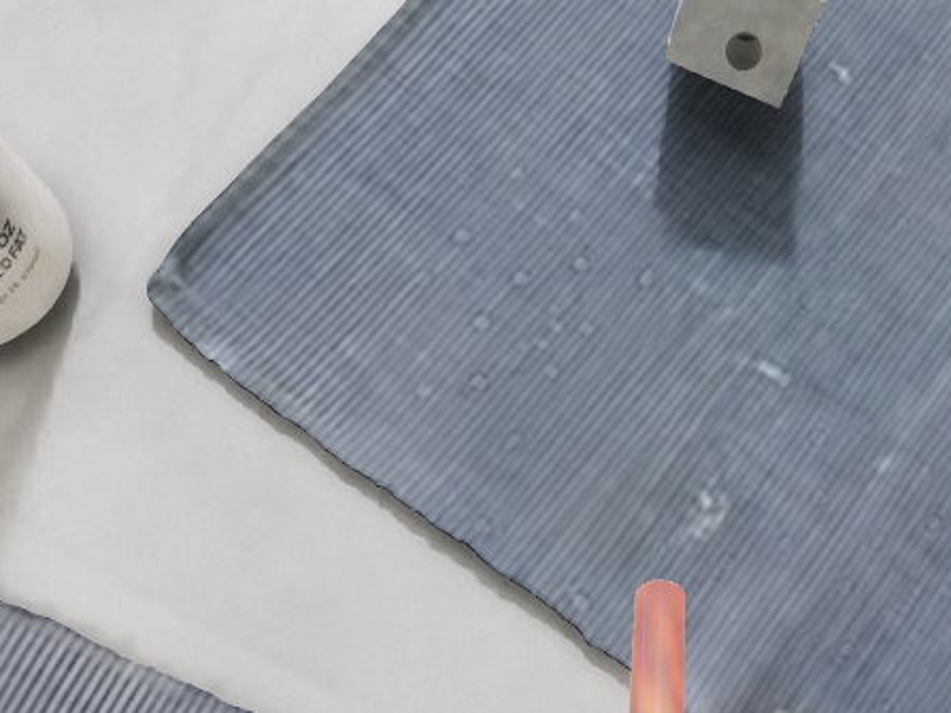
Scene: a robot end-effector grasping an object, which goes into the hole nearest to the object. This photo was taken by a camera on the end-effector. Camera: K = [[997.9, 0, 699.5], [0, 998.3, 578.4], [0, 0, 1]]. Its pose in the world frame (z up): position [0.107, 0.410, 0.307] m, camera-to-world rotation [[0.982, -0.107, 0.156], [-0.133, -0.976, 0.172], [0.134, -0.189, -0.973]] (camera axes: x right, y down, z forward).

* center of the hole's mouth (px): [743, 51]
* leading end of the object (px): [660, 595]
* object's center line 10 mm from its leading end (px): [658, 641]
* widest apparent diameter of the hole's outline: 39 px
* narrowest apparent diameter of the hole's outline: 36 px
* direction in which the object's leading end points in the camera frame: [0.00, -0.75, 0.67]
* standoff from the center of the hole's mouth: 213.6 mm
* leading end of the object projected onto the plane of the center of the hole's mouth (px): [742, 61]
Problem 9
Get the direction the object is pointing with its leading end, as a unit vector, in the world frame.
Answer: [0.18, 0.84, -0.51]
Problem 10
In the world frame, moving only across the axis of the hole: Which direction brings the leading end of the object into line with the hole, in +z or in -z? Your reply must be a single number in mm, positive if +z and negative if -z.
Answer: +2.5
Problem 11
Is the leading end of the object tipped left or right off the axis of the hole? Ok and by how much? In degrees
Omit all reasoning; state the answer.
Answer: 5° left
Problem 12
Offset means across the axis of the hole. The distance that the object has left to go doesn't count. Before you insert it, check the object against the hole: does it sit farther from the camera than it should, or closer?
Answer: Farther
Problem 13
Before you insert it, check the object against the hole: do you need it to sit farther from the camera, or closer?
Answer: Closer
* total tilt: 6°
